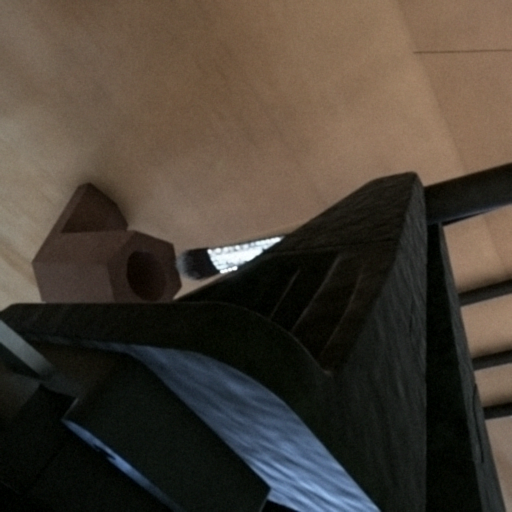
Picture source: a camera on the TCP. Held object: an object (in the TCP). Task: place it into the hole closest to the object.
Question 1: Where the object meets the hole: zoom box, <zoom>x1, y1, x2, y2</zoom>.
<zoom>90, 210, 290, 410</zoom>
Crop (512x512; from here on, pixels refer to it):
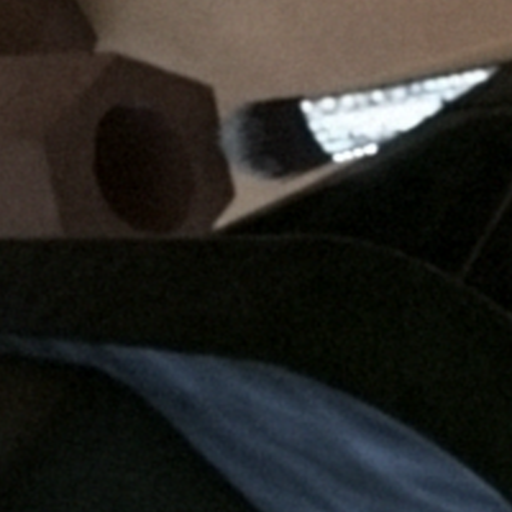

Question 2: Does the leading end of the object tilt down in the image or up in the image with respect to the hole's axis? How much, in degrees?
Down, 12.1°

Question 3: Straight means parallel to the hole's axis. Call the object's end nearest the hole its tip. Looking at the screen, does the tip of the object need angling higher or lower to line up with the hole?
Higher

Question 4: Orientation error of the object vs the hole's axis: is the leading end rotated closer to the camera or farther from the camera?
Closer

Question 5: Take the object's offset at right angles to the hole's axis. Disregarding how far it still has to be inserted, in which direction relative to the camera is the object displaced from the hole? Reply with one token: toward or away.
away

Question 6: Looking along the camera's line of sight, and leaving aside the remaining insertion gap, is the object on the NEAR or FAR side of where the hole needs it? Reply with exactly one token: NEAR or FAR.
FAR
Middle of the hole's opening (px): (145, 170)
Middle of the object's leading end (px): (229, 154)
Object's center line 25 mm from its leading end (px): (398, 109)
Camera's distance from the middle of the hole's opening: 14.7 cm
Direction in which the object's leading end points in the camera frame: [-0.78, 0.20, 0.60]
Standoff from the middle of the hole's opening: 0.38 cm
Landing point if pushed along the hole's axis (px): (207, 153)
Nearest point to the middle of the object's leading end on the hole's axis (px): (166, 171)
